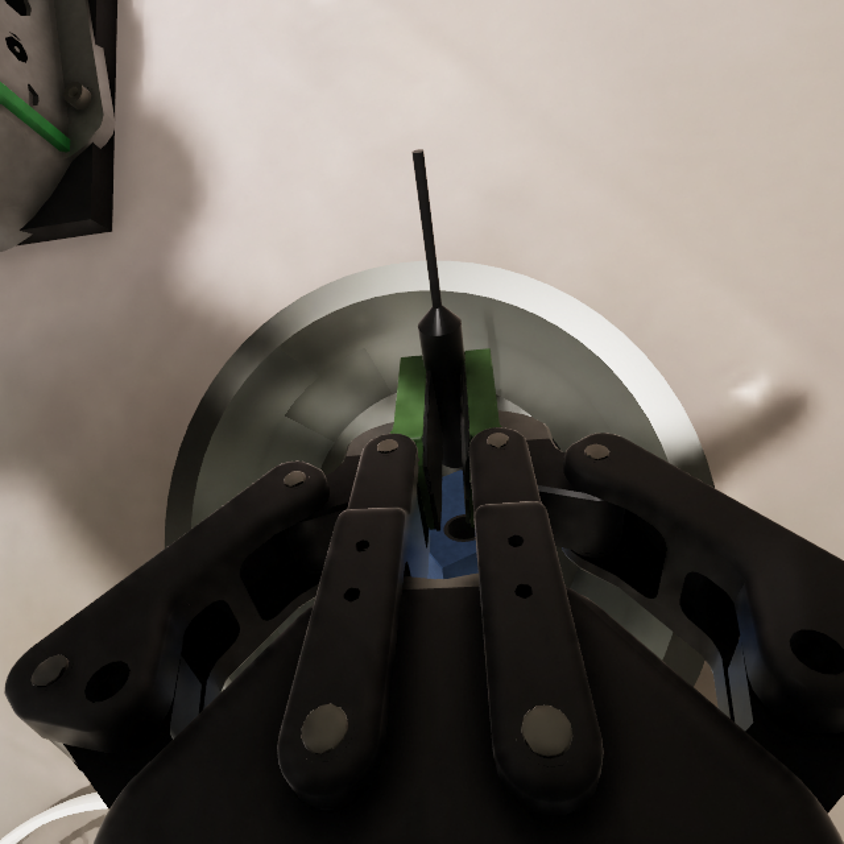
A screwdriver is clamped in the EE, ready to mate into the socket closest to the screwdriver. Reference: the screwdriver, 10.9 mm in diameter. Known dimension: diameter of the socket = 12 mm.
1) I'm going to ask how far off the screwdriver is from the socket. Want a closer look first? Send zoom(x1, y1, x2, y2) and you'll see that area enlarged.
zoom(340, 350, 590, 600)
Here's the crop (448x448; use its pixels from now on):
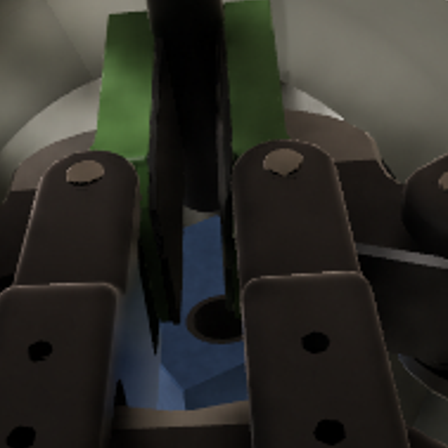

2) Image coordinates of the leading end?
[209, 200]

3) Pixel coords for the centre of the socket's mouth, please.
[224, 318]

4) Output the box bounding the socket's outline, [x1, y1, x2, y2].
[192, 298, 257, 339]

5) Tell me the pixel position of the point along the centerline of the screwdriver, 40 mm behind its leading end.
[185, 12]

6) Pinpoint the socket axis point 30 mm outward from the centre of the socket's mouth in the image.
[207, 180]

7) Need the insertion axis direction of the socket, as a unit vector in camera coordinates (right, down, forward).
[0.14, 0.89, 0.44]

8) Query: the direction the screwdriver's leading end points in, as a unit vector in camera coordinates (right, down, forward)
[0.13, 0.74, 0.66]

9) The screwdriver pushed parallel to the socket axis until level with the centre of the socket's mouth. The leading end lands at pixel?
[224, 320]

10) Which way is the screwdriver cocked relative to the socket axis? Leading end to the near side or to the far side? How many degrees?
far side, 15.3°

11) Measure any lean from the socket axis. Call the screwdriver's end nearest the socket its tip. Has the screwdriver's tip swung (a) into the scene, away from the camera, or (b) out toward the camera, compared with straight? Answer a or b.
a

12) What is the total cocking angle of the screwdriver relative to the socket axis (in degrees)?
15.3°
